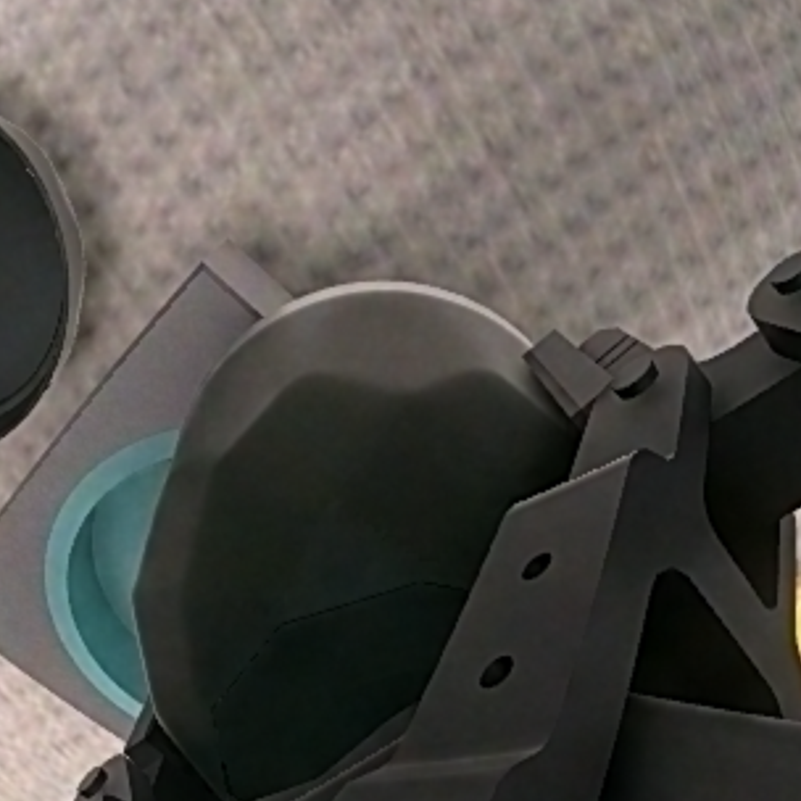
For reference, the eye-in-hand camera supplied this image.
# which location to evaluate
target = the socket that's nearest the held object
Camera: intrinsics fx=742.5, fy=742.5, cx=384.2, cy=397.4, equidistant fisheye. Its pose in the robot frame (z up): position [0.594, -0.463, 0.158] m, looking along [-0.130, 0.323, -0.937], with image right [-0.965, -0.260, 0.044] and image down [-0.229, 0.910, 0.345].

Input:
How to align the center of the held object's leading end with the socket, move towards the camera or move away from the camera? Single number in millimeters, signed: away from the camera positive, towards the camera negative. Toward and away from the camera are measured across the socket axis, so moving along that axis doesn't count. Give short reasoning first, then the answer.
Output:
Leading end at [381, 482], socket at [239, 615]
Gap along the axis ≈ 3.8 mm
Pushed straight in, it lands at [380, 473]
Its miss has a component of 155.4 px towards the camera
Scale that way ≈ 4.17 px/mm
Offset = 155.4 / 4.17 = 37.3 mm
Answer: 37.3

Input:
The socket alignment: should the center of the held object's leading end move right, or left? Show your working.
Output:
Leading end at [381, 482], socket at [239, 615]
Gap along the axis ≈ 3.8 mm
Pushed straight in, it lands at [380, 473]
Its miss has a component of 127.3 px right
Scale that way ≈ 4.95 px/mm
Offset = 127.3 / 4.95 = 25.7 mm
Answer: Left

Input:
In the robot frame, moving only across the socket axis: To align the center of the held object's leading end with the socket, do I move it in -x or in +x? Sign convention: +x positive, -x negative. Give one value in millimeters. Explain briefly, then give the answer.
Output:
Move right ≈ -25.7 mm, along [-0.99, -0.13, 0.00]
Move away from the camera ≈ 37.3 mm, along [-0.13, 0.99, 0.00]
x: -25.7 × -0.99 + 37.3 × -0.13 = 20.6 mm
Answer: 20.6

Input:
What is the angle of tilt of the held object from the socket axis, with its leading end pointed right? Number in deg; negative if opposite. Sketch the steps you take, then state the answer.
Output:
Leading end at [381, 482]
50 mm back along its center line: [403, 659]
If it were straight, that would be at [397, 656]
The difference has a component of 7.4 px right
At about 7.69 px/mm, that's 7.4 / 7.69 = 1.0 mm
Its tail end leans asin(1.0 / 50) = 1° that way, so its leading end points left
Answer: -1

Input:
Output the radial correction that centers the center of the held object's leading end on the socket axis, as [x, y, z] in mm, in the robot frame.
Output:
[20.5, 40.4, 0.0]

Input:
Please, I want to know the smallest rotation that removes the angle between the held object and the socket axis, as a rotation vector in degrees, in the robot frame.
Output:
[1, 1, 0]

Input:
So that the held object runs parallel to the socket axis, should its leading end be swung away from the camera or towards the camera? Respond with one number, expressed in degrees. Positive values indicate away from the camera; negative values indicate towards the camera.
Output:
1

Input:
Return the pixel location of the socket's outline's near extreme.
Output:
[247, 451]

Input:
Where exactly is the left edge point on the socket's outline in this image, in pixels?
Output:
[66, 591]

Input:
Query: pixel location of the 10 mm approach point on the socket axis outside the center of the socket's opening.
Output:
[234, 644]

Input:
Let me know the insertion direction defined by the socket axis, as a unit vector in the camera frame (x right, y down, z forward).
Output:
[-0.04, -0.35, 0.94]

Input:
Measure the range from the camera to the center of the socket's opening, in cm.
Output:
16.2 cm

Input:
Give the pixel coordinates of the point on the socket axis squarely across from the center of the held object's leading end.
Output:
[237, 626]

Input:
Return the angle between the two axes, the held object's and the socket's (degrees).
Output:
1 deg
